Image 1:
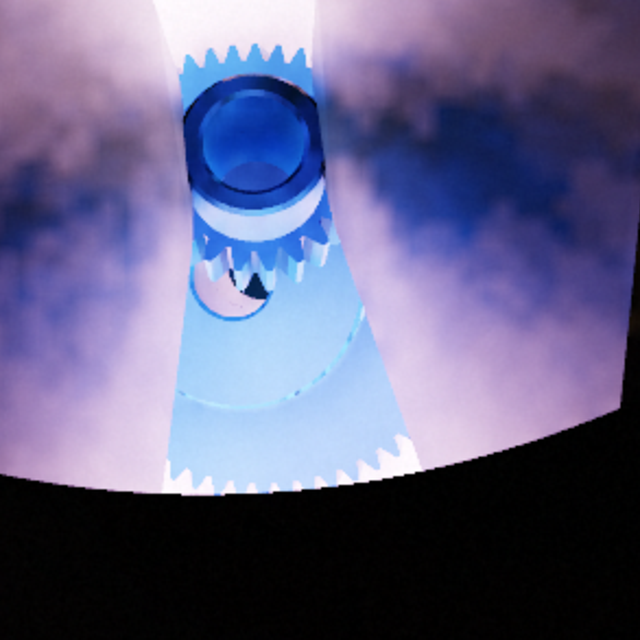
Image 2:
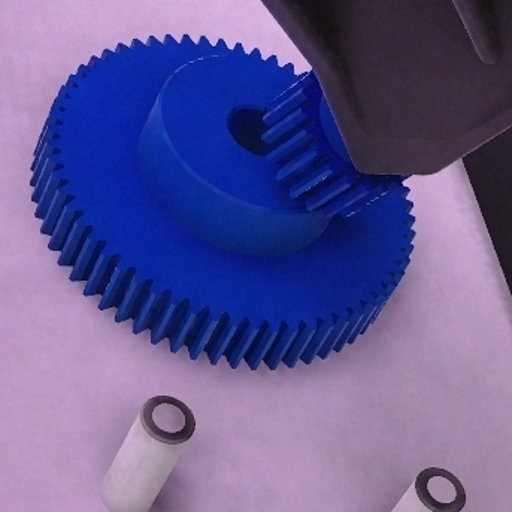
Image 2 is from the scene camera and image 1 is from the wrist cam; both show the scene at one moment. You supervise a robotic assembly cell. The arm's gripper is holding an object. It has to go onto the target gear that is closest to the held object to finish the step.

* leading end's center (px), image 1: (256,201)
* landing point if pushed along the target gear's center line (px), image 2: (309,173)
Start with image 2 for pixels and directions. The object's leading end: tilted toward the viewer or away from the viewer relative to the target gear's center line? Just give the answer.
away
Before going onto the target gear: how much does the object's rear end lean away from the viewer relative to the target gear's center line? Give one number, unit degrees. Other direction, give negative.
-8
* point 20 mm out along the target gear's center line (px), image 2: (306,41)
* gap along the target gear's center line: 5.2 mm
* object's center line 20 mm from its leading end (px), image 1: (253,143)
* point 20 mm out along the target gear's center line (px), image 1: (192,293)
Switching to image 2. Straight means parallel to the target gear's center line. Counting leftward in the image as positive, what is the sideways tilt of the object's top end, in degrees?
-18°
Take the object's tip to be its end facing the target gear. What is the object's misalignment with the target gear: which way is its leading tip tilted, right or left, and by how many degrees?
Left, 18 degrees
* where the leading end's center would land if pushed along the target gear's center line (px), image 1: (264,200)
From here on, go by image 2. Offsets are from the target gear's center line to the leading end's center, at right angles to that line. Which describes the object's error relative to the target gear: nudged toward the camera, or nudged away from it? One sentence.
It's nudged toward the camera.
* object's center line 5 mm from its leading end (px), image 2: (340,138)
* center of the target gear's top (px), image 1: (231,277)
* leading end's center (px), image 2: (321,151)
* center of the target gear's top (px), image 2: (260,130)
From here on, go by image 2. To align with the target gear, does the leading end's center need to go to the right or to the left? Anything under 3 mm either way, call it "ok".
left
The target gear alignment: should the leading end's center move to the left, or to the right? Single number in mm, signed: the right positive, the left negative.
-9.9
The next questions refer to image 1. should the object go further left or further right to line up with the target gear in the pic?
further left
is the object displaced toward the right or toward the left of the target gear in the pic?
toward the right
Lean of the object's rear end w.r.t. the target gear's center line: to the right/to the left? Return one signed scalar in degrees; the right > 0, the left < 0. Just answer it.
9
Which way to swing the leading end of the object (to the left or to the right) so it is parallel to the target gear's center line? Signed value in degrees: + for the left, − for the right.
-9
